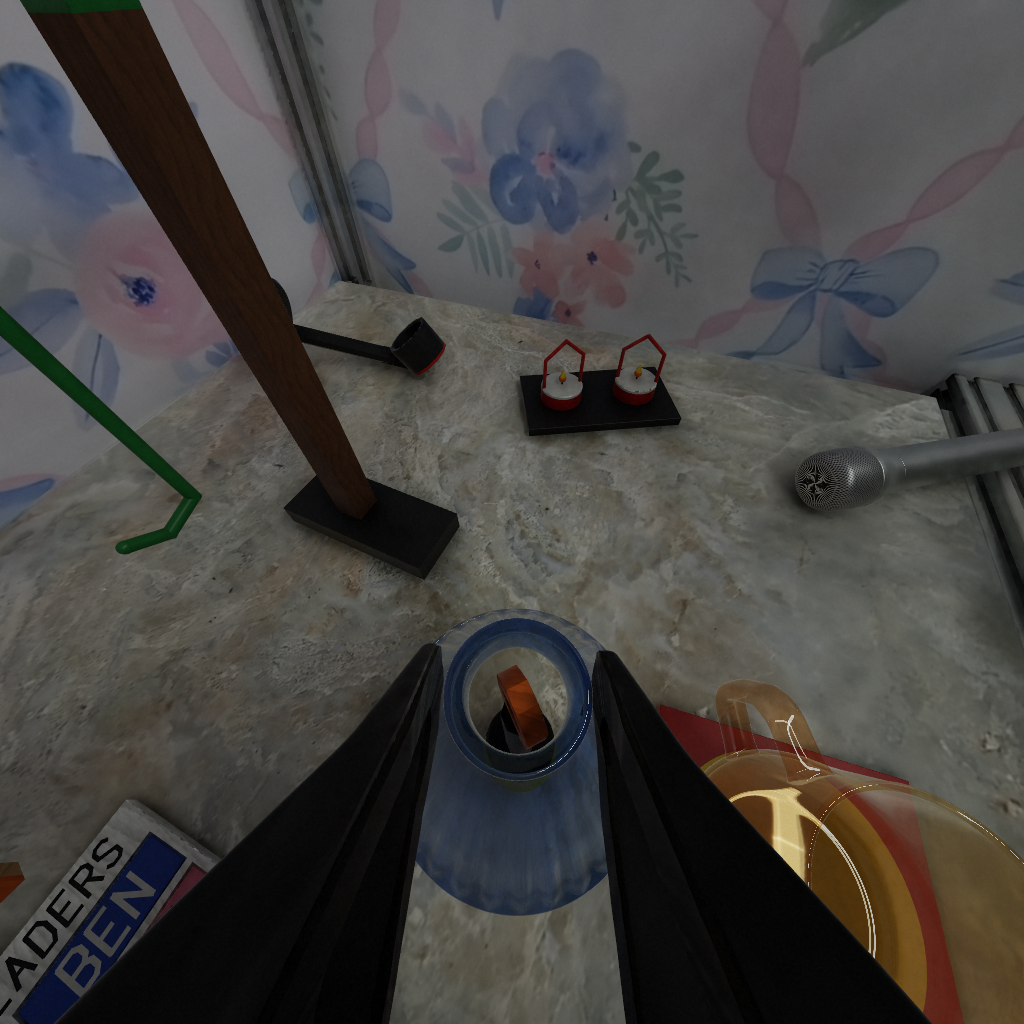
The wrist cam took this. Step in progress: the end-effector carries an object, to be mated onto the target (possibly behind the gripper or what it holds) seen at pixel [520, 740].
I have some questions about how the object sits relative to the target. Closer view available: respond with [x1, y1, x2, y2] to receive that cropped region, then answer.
[280, 484, 820, 1024]
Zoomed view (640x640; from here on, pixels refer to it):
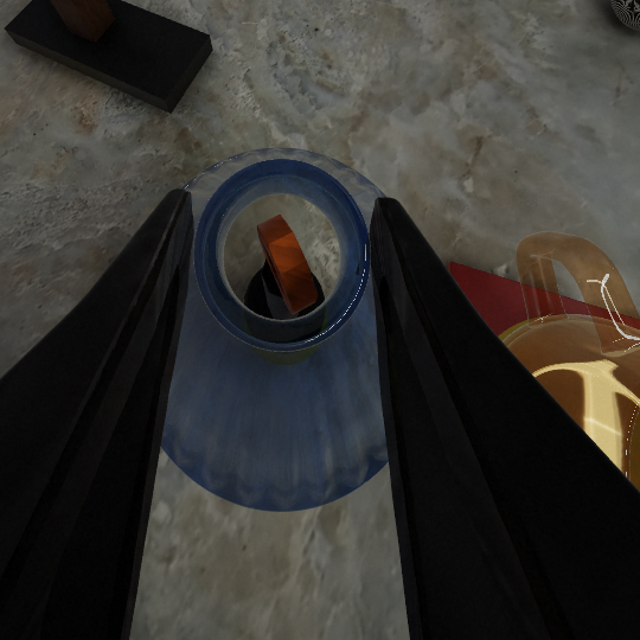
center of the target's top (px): (284, 304)
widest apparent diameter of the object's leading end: 362 px
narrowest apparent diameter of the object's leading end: 310 px
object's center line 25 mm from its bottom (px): (280, 285)
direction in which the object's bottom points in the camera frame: [0.00, 0.57, 0.82]
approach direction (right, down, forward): [0.01, 0.59, 0.81]

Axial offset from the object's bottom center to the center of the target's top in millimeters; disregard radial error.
Hard to tell when looking along the axis: about 5 to 25 mm. A look from the side would settle it.
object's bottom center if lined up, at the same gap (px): (284, 295)
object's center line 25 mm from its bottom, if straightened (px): (279, 283)
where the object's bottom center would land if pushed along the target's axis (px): (280, 304)

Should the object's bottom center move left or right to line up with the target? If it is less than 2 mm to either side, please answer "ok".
ok

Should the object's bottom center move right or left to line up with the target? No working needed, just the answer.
right

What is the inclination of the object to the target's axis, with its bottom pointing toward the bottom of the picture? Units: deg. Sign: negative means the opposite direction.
-1
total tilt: 1 deg
